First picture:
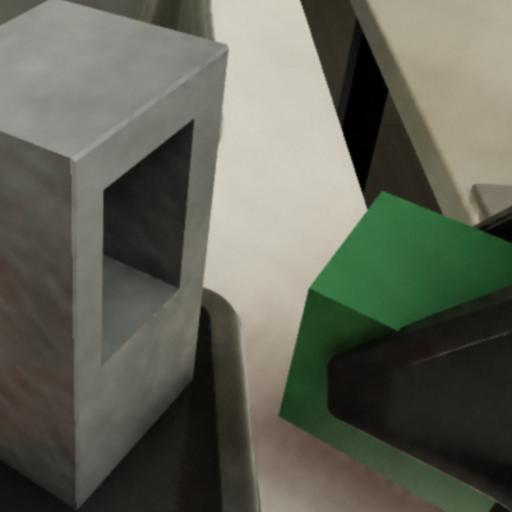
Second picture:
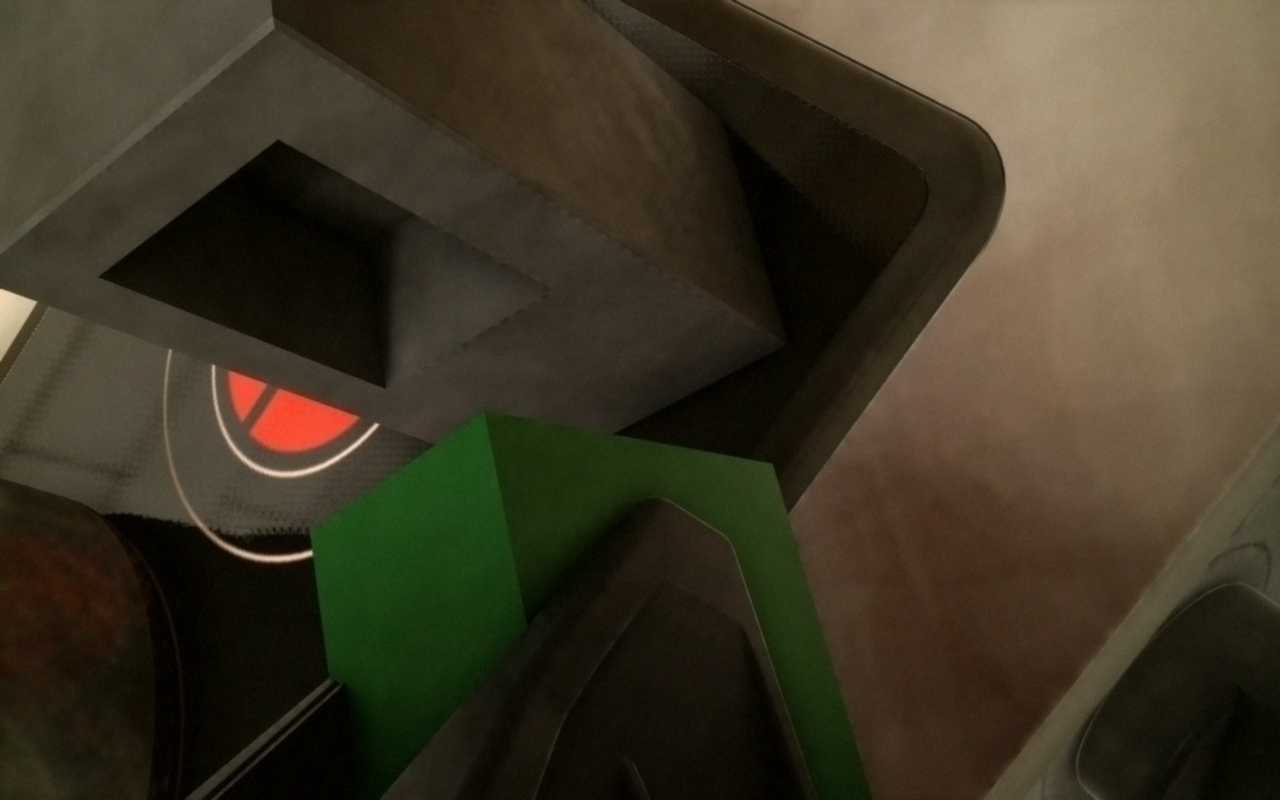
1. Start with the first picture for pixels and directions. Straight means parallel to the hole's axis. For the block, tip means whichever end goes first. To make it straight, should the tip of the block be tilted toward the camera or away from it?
The tip should be tilted 2° away from the camera.

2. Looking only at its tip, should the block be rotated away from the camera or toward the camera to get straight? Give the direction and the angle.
Away from the camera, 2°

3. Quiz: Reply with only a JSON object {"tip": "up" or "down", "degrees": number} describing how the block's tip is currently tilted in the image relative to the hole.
{"tip": "up", "degrees": 3}

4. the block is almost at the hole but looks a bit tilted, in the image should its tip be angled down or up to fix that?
its tip should be angled down.

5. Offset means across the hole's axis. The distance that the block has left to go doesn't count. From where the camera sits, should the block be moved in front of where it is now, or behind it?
in front

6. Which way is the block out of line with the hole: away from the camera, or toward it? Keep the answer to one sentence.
It is out of line away from the camera.

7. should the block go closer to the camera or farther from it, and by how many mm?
closer to the camera, 18.4 mm
